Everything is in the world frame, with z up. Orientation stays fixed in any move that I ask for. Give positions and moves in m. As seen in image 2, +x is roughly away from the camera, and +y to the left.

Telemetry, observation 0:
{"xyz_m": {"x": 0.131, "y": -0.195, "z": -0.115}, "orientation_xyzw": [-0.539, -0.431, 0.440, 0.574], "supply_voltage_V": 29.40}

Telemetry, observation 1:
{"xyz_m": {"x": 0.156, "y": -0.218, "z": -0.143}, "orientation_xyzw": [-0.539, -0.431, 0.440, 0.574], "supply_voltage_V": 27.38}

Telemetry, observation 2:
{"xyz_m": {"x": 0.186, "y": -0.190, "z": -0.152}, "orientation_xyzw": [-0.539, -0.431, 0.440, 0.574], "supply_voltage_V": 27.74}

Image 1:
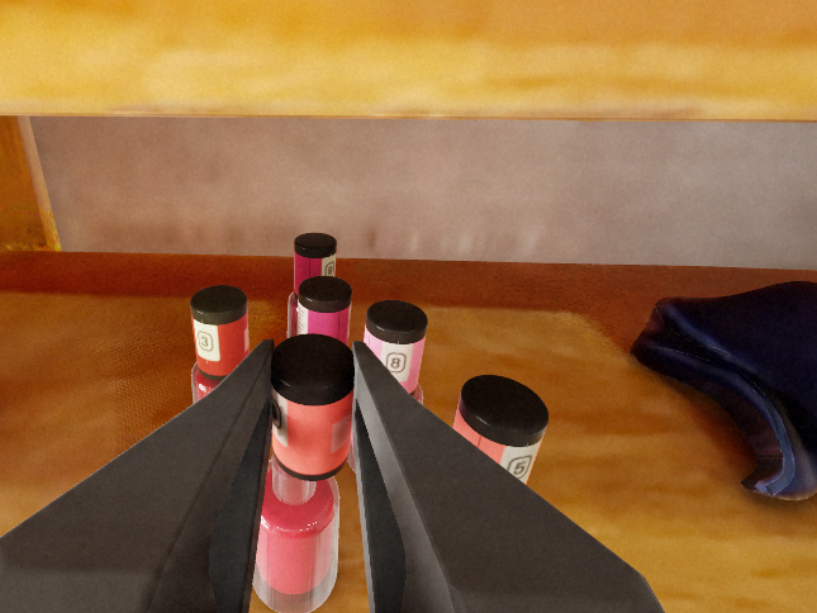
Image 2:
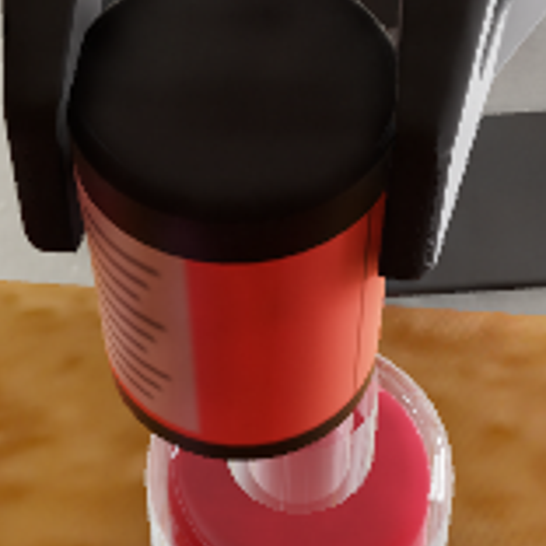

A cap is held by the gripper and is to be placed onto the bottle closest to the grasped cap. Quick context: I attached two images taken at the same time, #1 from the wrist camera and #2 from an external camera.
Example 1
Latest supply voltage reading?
27.74 V
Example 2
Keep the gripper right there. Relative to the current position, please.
{"x": 0.000, "y": 0.000, "z": 0.000}
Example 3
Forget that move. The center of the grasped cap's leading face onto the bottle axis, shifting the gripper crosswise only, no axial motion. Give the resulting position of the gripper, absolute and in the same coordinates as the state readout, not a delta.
{"x": 0.185, "y": -0.195, "z": -0.152}
